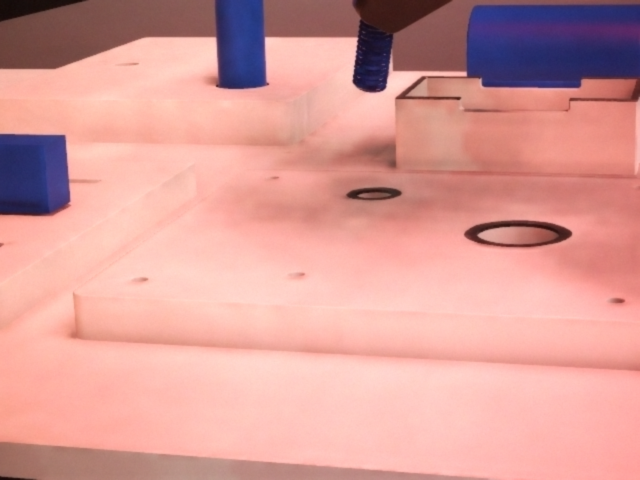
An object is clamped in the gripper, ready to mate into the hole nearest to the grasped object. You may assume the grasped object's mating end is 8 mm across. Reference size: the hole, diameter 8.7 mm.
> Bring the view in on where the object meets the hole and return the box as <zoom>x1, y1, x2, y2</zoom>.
<zoom>230, 0, 460, 230</zoom>
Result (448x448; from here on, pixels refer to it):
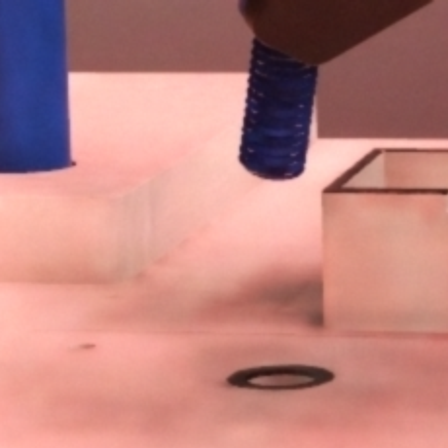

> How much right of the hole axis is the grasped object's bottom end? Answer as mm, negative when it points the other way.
-0.5

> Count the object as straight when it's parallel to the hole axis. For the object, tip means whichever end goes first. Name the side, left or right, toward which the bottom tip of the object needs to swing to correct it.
right

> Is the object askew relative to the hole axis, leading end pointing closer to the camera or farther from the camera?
farther

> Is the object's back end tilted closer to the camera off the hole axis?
yes

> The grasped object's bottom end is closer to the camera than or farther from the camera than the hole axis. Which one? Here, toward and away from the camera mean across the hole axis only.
farther
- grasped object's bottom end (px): (271, 165)
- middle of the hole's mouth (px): (281, 377)
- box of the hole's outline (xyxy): [244, 368, 317, 385]
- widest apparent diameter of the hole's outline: 73 px
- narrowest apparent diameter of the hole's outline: 17 px
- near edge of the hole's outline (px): (281, 385)
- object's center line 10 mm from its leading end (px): (281, 90)
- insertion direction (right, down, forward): [0.03, 0.97, 0.26]
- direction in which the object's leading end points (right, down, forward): [-0.09, 0.82, 0.56]
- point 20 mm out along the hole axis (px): (277, 213)
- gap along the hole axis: 25.4 mm
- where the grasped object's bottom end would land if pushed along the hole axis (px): (276, 372)
